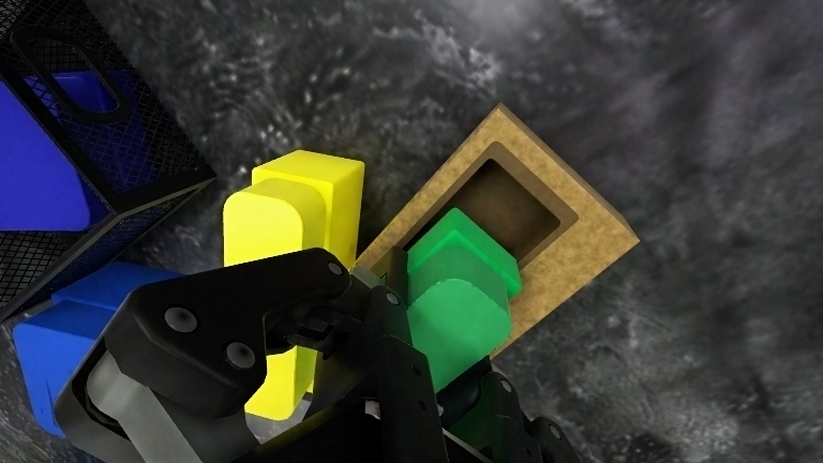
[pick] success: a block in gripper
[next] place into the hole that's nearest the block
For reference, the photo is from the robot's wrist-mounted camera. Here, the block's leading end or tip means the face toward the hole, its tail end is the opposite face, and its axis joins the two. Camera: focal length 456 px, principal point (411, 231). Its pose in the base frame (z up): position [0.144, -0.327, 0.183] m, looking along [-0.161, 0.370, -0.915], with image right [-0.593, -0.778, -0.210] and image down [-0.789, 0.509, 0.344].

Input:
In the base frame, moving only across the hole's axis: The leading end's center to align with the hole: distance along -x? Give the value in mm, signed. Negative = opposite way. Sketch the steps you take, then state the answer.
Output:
Move right ≈ 8.1 mm, along [-0.80, -0.60, 0.00]
Move to the far side ≈ -16.9 mm, along [-0.60, 0.80, 0.00]
x: 8.1 × -0.8 + -16.9 × -0.6 = 3.7 mm
Answer: -3.7
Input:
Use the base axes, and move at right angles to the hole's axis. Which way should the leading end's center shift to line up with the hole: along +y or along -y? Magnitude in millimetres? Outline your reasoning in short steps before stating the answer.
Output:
Move right ≈ 8.1 mm, along [-0.80, -0.60, 0.00]
Move to the far side ≈ -16.9 mm, along [-0.60, 0.80, 0.00]
y: 8.1 × -0.6 + -16.9 × 0.8 = -18.4 mm
Answer: 18.4 mm -y
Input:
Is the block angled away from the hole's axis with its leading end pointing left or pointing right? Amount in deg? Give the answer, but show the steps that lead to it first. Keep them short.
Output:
Leading end at (427, 287)
30 mm back along its center line: (420, 338)
If it were straight, that would be at (410, 330)
The difference has a component of 12.3 px right
At about 3.12 px/mm, that's 12.3 / 3.12 = 3.9 mm
Its tail end leans asin(3.9 / 30) = 7° that way, so its leading end points left
Answer: 7° left
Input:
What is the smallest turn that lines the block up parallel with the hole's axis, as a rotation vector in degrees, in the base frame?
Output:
[-2, 8, 0]
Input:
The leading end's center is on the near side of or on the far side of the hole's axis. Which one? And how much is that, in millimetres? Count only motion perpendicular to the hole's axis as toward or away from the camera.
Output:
16.9 mm to the far side
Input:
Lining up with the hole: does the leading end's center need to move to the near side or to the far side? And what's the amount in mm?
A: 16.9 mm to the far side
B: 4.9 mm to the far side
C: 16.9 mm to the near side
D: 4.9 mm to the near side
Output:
C
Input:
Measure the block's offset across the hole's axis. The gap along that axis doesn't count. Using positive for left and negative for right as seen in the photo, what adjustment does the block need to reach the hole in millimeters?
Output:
-8.1 mm
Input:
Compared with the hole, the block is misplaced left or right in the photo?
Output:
Left
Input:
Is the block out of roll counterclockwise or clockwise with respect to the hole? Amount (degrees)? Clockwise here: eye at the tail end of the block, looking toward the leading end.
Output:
2° clockwise
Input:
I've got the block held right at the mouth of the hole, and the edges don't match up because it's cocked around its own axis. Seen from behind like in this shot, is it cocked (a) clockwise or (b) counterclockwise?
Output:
a
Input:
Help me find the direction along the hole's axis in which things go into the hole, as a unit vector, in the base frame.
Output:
[0.00, 0.00, -1.00]
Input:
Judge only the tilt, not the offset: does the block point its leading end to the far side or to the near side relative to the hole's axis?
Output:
near side
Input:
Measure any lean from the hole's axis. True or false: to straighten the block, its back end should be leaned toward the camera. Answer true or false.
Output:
true
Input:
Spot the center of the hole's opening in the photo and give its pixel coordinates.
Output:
(462, 252)
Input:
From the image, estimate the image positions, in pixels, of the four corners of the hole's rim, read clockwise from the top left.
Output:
(490, 156), (562, 223), (438, 333), (374, 277)
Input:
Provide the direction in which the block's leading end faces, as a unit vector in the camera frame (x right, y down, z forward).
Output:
[0.10, -0.44, 0.89]
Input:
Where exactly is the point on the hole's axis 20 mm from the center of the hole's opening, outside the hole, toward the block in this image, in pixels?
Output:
(455, 275)
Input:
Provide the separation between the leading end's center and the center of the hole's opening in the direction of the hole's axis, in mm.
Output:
3.9
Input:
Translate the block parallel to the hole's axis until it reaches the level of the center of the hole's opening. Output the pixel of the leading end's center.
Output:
(429, 282)
